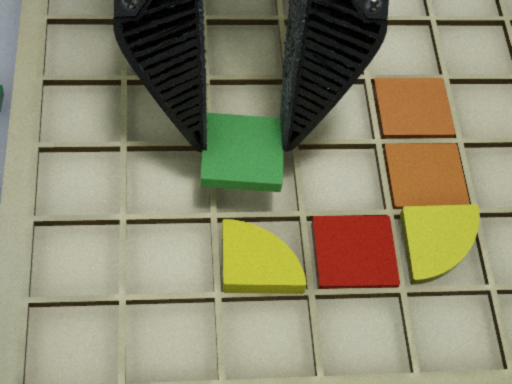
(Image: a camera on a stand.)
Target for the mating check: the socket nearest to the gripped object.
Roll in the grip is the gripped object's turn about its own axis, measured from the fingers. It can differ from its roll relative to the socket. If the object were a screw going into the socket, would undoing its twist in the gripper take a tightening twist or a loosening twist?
It would take a loosening twist of 5 degrees.
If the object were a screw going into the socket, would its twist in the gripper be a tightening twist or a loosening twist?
It would be a tightening twist of 5 degrees.
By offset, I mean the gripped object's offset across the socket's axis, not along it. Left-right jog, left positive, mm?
-5.5 mm
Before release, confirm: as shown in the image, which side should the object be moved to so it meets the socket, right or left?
Right
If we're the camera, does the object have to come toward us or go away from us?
away from us
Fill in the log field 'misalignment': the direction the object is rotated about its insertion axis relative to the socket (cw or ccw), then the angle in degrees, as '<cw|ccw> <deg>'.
cw 6
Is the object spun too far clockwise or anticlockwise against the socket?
clockwise
